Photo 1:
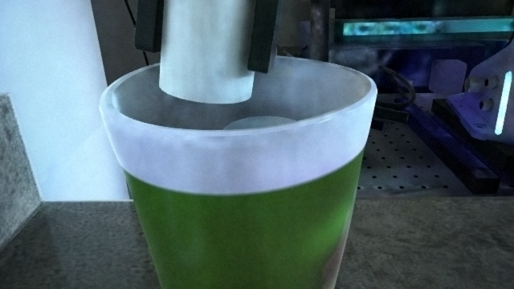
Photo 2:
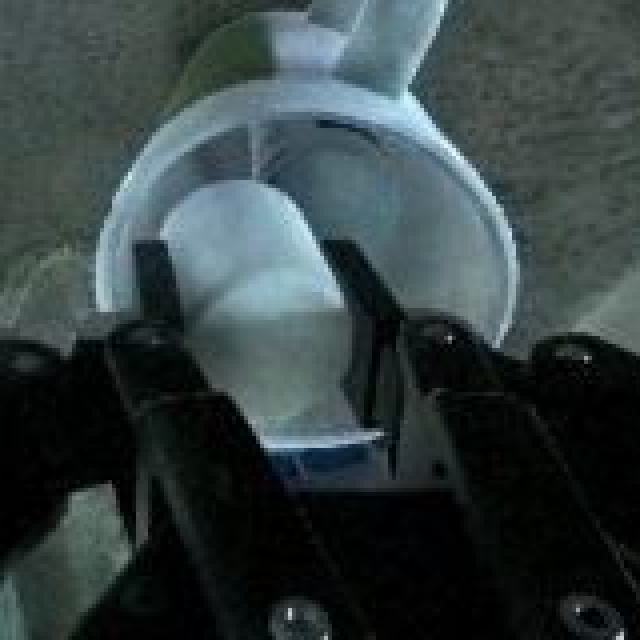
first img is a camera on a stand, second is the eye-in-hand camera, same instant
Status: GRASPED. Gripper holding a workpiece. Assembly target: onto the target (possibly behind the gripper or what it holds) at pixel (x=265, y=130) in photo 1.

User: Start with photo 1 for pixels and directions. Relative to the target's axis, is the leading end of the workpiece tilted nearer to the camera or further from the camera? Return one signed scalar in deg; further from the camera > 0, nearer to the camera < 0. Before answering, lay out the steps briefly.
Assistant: If it were straight, the workpiece would be seen about 73° from end-on
It's seen about 74° from end-on
Its rear end leans 74 - 73 = 1° further from the camera, so its leading end points nearer to the camera
So: -1
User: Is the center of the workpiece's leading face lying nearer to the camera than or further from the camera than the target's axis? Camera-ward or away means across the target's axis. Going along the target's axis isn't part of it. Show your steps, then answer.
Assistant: Photo 1: leading end at (206,89), target at (265,130)
Photo 2: leading end at (231,248), target at (325,213)
Let g be the gap along the axis, d the offset away from photo 1's camera, and s the offset to the right in photo 1
s ≈ -21.9 mm
In photo 1 it looks 15.9 mm out along the axis: 0.92 g + 0.39 d + 0.03 s = 15.9
In photo 2 it looks 4.3 mm out along the axis: 0.49 g - 0.87 d + 0.04 s = 4.3
Solving: g = 16.6 mm, d = 3.4 mm
So: Further
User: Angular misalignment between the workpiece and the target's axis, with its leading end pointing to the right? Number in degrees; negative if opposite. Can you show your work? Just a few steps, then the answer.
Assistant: Leading end at (206,89)
30 mm back along its center line: (214,6)
If it were straight, that would be at (199,5)
The difference has a component of 14.5 px to the right
At about 2.89 px/mm, that's 14.5 / 2.89 = 5.0 mm
Its rear end leans asin(5.0 / 30) = 10° that way, so its leading end points to the left
So: -10
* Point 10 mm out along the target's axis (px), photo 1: (264,106)
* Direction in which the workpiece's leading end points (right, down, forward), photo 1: [-0.14, 0.91, 0.39]
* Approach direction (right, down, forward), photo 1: [0.02, 0.90, 0.43]
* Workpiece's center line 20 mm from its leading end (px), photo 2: (246,294)
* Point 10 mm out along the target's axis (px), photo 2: (329,234)
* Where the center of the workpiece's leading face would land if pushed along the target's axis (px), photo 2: (232,213)
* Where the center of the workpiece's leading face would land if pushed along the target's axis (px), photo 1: (209,129)
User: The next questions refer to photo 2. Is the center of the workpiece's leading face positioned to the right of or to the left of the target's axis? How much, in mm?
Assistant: 22.1 mm left
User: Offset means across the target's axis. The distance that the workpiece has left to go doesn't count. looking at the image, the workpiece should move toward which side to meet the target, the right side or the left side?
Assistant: the right side
